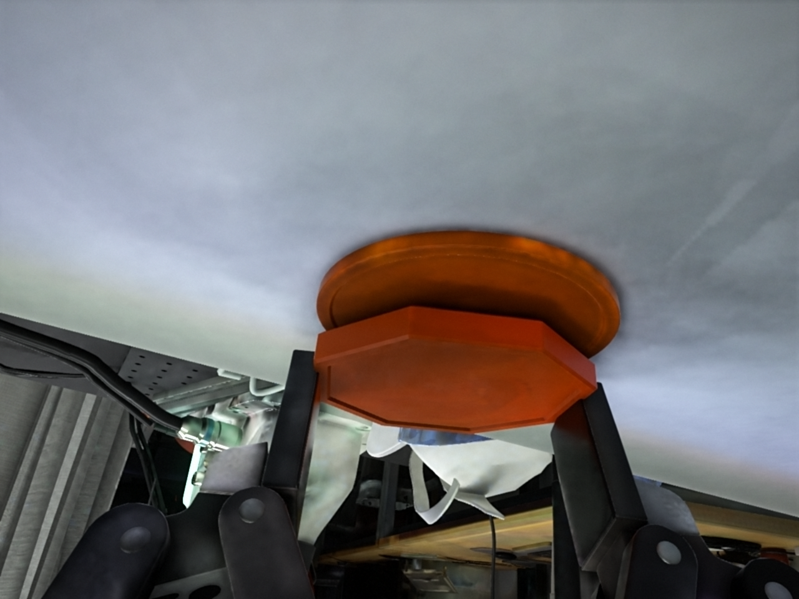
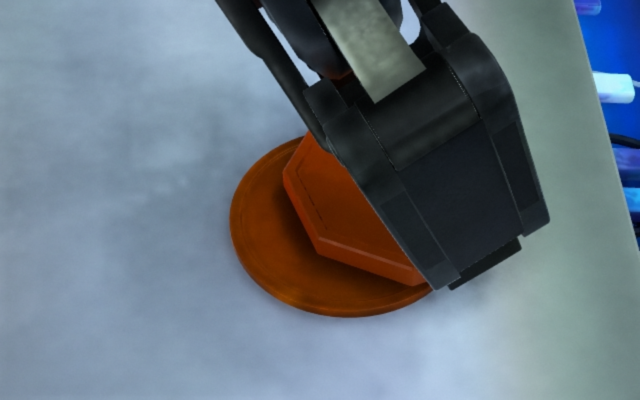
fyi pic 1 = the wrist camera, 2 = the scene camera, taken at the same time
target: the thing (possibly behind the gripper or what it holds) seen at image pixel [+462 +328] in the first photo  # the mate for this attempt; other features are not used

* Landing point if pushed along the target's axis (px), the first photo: (448, 357)
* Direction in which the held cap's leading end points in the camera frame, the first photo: [0.08, -0.88, 0.48]
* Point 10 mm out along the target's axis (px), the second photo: (348, 188)
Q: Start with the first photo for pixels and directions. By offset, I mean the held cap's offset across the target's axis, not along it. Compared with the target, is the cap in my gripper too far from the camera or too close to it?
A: It's too far from the camera.
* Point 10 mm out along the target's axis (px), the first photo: (460, 370)
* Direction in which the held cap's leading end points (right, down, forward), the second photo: [0.02, 0.66, 0.75]
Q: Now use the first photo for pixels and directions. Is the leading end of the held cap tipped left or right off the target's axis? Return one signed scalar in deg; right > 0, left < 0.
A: -1
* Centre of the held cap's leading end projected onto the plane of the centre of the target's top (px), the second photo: (403, 195)
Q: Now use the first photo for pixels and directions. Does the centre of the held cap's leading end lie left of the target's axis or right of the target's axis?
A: Left
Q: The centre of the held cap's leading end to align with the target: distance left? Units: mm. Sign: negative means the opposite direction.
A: -3.0
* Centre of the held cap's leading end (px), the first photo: (447, 367)
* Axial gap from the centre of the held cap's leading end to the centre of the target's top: 3.0 mm
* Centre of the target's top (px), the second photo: (348, 212)
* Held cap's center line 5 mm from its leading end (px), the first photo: (446, 387)
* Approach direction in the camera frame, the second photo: [0.01, 0.65, 0.76]
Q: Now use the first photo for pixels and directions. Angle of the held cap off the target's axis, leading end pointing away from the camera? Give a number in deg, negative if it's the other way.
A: 0
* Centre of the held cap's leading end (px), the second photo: (404, 188)
